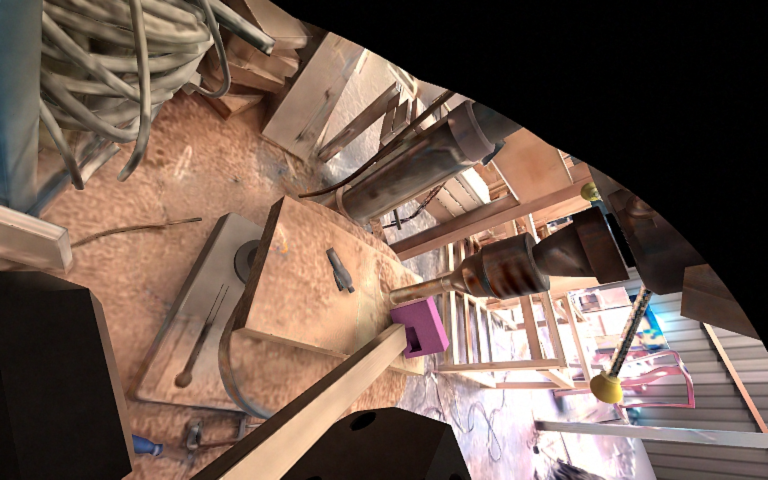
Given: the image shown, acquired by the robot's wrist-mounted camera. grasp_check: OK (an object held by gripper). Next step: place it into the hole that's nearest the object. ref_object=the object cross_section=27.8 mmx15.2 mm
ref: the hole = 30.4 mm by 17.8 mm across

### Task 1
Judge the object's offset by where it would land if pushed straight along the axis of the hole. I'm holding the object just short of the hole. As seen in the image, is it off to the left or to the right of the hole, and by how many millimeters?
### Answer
To the left, 11.5 mm

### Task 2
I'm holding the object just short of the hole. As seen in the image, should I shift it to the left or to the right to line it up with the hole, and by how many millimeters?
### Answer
To the right, 11.5 mm

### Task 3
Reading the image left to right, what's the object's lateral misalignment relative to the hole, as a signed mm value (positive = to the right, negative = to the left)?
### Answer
-11.5 mm

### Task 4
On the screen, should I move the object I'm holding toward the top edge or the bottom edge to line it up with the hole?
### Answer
bottom

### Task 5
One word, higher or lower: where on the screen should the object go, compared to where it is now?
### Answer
lower

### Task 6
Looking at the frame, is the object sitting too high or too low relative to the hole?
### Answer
Too high

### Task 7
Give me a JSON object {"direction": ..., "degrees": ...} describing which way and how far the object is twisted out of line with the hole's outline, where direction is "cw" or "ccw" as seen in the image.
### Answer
{"direction": "cw", "degrees": 13}
